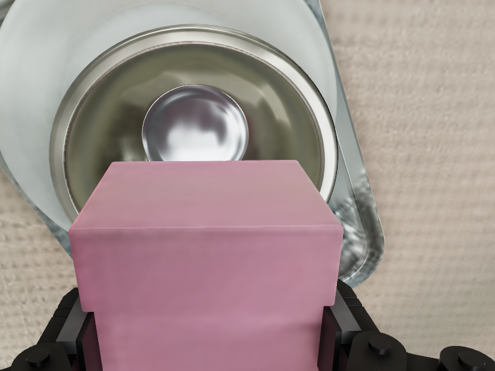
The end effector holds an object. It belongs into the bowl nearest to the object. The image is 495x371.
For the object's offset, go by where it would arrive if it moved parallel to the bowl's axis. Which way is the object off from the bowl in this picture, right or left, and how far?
Right, 5 mm

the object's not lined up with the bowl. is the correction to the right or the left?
to the left

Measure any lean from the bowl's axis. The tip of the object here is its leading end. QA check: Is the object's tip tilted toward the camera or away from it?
The tip is tilted 5.8° away from the camera.

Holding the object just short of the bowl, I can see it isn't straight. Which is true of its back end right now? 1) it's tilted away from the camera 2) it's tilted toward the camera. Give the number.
2

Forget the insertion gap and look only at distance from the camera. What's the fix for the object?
Move it toward the camera.

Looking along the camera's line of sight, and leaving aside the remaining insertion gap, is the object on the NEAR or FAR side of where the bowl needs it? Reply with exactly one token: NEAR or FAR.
FAR

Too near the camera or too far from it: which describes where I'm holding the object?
Too far from it.
